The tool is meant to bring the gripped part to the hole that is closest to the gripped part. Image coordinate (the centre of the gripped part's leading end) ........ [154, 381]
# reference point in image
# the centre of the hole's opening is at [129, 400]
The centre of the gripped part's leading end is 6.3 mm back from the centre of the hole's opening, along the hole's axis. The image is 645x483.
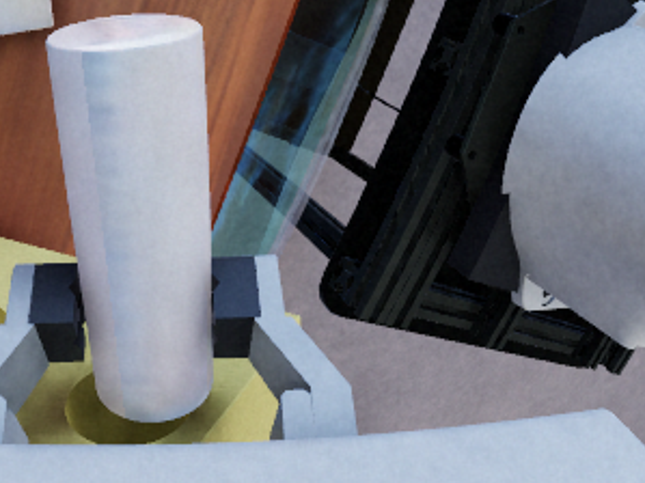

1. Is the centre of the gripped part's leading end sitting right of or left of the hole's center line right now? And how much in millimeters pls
7.1 mm right
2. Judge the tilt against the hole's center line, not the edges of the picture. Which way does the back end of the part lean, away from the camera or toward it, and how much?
Toward the camera, 2 degrees.
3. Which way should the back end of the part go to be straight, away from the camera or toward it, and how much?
Away from the camera, 2 degrees.
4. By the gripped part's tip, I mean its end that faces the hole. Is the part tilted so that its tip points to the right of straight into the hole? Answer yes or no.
no
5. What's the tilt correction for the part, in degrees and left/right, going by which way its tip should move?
2° right
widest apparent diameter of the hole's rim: 129 px
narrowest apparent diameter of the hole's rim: 85 px
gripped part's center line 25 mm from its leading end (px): [147, 302]
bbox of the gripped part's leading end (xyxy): [96, 344, 212, 423]
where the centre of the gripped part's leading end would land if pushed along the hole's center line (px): [156, 399]
